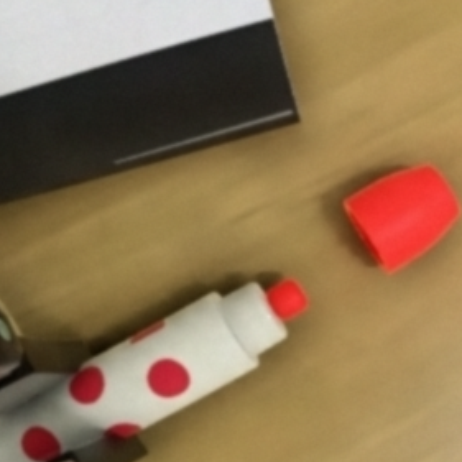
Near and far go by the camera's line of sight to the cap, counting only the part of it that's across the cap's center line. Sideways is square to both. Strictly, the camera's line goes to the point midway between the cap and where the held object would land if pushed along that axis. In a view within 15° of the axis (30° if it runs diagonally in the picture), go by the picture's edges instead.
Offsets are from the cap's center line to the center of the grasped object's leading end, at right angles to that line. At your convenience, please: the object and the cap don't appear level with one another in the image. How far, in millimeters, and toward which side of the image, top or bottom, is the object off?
Toward the bottom, 2.4 mm

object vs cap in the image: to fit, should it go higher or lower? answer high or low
high

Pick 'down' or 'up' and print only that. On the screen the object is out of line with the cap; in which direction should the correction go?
up
